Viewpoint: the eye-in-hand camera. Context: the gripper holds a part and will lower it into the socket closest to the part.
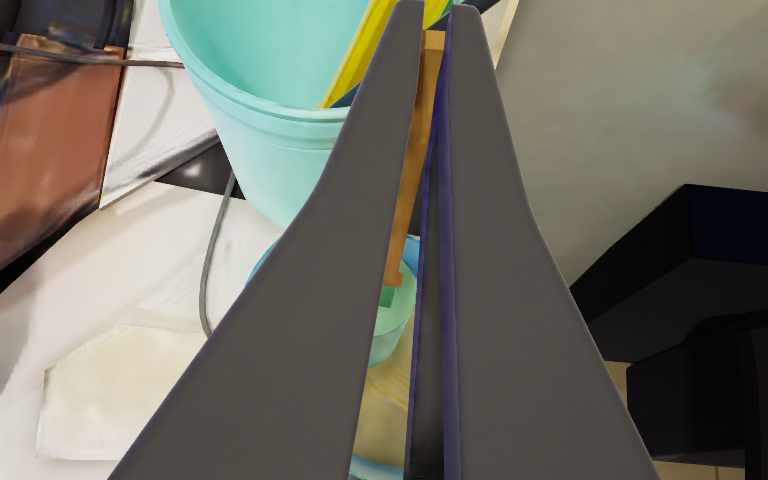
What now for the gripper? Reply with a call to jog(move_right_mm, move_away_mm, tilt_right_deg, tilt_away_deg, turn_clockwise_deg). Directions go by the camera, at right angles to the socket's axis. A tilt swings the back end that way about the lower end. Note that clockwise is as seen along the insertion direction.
jog(-3.7, -2.1, 1, 0, 9)

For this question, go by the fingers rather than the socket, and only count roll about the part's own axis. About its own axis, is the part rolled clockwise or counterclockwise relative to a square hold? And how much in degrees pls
Counterclockwise, 3°
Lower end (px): (384, 280)
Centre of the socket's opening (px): (369, 290)
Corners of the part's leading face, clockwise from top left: (367, 274), (402, 277), (402, 287), (367, 284)
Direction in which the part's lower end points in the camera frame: [-0.05, 0.34, 0.94]
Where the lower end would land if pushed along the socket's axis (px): (383, 286)
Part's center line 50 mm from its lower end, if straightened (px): (401, 217)
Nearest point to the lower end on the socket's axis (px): (370, 284)
